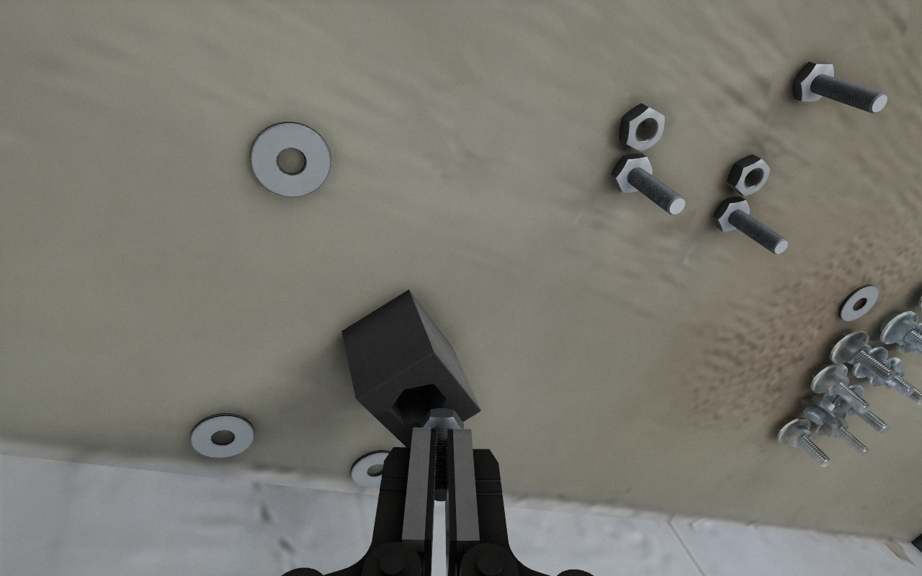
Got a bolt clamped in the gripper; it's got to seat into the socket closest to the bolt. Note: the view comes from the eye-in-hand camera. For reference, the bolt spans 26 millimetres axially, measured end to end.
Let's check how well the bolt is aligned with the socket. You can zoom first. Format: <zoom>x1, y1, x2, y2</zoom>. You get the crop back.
<zoom>340, 350, 540, 550</zoom>
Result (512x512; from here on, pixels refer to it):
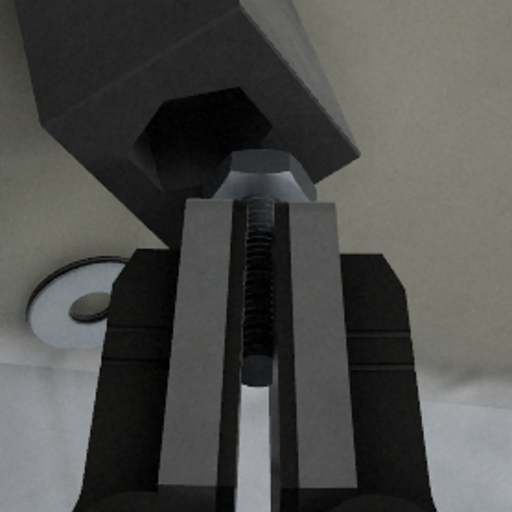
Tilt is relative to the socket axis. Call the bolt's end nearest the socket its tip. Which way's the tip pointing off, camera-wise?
Away from the camera.
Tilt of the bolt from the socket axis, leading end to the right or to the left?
Right
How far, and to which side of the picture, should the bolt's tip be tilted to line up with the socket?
15° to the left
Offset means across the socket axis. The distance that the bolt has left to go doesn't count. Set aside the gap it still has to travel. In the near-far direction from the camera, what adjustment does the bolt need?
Move it nearer the camera.
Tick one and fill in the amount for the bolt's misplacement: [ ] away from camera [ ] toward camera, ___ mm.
Away from camera, 7.4 mm
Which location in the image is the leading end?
[259, 185]
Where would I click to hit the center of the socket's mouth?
[200, 140]
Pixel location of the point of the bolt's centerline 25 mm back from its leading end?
[257, 359]
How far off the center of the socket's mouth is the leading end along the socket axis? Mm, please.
3.2 mm
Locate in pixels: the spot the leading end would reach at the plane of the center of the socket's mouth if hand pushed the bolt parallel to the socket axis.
[252, 166]
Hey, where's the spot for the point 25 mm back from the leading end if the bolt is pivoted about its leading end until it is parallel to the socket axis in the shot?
[324, 362]
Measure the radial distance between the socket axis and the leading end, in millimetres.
8.8 mm
